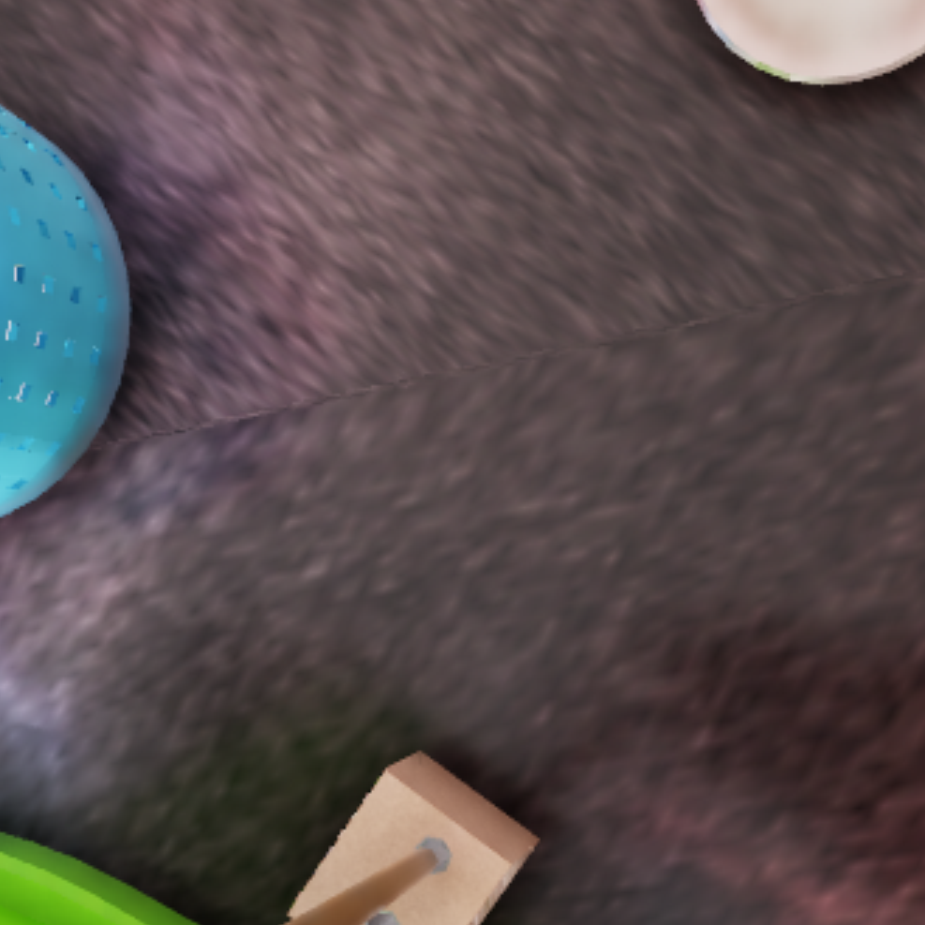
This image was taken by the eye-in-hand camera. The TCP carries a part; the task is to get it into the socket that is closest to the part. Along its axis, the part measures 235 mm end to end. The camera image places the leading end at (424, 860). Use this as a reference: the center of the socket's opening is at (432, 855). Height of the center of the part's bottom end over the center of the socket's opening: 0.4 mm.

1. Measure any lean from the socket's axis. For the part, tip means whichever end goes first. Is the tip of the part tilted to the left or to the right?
The tip is tilted to the left.
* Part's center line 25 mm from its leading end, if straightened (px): (385, 889)
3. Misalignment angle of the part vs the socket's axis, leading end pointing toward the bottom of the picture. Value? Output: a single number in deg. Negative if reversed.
2.5
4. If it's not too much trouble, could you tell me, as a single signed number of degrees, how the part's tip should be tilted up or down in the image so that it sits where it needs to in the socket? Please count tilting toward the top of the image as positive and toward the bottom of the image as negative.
+2.5°
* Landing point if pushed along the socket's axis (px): (425, 860)
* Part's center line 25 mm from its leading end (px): (390, 883)
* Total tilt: 3.2°
